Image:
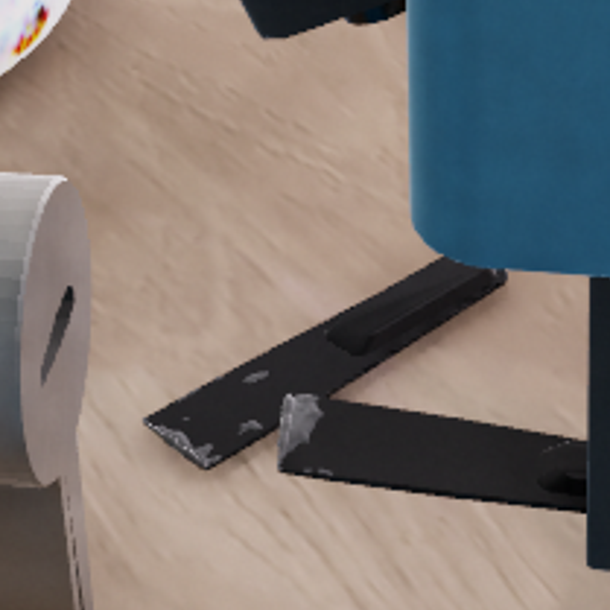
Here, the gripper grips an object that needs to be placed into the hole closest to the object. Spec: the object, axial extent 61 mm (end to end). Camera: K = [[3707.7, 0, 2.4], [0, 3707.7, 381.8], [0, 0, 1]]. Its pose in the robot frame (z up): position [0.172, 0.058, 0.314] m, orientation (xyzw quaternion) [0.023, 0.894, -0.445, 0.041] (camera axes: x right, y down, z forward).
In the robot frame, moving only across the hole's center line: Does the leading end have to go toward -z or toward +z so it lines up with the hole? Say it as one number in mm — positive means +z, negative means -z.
+9.8
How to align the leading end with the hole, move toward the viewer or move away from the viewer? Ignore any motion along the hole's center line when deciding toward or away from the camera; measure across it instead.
Toward
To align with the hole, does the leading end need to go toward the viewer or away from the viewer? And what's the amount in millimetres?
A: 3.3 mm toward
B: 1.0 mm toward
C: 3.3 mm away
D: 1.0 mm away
A
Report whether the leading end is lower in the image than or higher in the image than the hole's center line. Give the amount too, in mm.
9.8 mm lower
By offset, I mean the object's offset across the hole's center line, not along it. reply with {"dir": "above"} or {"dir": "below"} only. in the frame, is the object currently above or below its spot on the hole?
{"dir": "below"}
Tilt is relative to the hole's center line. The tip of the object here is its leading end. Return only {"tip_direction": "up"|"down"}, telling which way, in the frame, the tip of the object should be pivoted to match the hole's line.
{"tip_direction": "down"}
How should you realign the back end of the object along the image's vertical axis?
Tilt it up
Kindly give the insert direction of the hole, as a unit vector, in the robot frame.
[0.97, -0.23, 0.00]
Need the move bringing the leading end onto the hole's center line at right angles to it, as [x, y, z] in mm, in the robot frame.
[-0.8, -3.3, 9.8]
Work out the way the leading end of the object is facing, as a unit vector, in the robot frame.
[0.97, -0.24, 0.09]
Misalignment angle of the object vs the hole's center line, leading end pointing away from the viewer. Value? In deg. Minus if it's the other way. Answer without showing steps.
-3
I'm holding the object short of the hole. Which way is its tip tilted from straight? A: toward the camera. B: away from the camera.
A
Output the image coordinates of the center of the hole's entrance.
x=57, y=332
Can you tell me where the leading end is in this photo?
x=275, y=429
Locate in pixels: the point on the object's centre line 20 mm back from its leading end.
x=442, y=453
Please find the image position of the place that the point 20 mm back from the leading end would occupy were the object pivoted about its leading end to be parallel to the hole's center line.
x=442, y=440
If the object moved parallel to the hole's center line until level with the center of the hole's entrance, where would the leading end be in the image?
x=58, y=414
